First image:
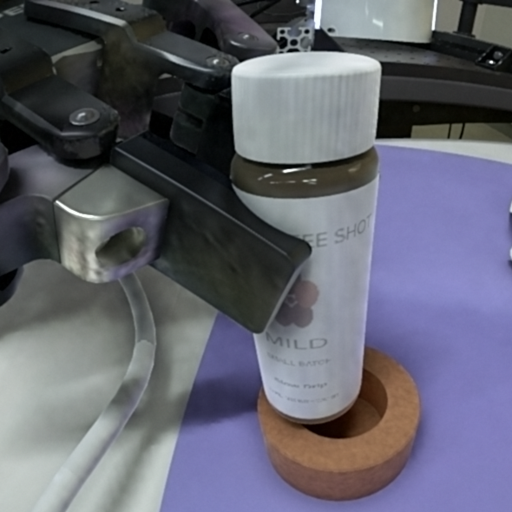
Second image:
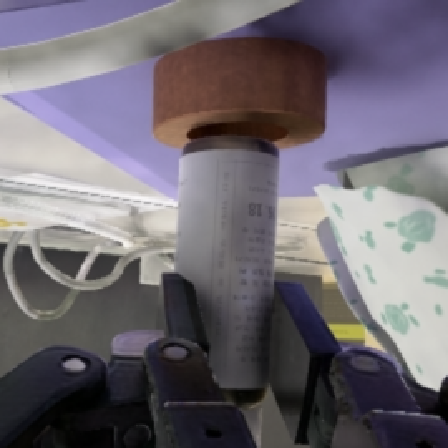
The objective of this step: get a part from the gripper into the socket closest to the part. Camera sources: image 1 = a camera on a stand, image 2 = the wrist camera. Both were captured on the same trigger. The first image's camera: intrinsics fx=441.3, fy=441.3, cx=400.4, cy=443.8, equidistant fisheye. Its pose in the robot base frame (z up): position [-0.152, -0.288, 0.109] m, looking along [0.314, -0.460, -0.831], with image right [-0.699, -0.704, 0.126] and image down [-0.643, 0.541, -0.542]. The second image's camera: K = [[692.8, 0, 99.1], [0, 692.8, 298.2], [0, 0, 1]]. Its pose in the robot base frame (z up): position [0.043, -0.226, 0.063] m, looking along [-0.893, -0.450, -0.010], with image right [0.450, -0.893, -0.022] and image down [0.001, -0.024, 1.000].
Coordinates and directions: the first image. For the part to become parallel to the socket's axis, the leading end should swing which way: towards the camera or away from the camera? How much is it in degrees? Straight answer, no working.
2° towards
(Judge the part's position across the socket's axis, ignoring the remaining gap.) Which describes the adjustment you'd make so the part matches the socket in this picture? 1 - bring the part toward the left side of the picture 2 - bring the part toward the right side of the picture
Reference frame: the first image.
2
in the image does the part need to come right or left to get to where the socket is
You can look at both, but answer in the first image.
right
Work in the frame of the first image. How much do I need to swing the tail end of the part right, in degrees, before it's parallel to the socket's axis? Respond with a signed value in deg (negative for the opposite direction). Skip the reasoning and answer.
1
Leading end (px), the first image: (313, 388)
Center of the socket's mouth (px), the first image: (339, 398)
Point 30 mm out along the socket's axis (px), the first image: (342, 308)
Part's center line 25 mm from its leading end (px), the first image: (308, 313)
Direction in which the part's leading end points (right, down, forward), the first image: [-0.12, 0.52, 0.85]
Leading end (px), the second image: (230, 145)
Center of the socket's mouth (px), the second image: (236, 134)
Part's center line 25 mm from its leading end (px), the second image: (224, 247)
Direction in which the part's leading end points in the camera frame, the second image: [0.05, -1.00, 0.01]
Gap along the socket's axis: 4 mm
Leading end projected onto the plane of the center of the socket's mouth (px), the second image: (230, 128)
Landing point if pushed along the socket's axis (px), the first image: (313, 398)
